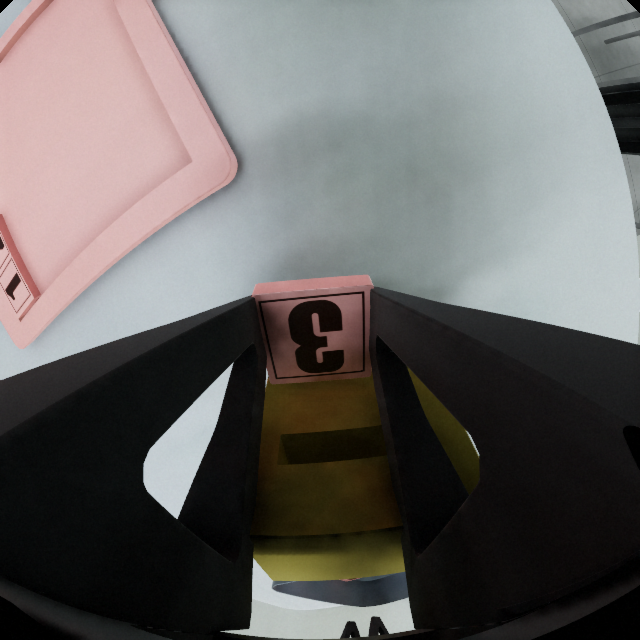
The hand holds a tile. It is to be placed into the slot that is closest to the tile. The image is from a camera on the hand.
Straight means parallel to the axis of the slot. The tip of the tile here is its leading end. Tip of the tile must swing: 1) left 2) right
2

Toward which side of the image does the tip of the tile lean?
Left

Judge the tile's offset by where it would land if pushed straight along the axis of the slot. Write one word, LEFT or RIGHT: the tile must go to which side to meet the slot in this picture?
RIGHT

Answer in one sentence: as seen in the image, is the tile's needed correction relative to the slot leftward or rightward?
Its needed correction is rightward.

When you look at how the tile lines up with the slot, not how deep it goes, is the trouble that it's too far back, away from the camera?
Yes

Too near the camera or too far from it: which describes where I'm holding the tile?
Too far from it.

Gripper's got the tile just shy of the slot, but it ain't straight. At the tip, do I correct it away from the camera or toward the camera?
Toward

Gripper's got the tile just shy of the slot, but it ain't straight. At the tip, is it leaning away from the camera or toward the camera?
Away

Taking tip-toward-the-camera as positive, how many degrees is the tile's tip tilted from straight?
-8 degrees
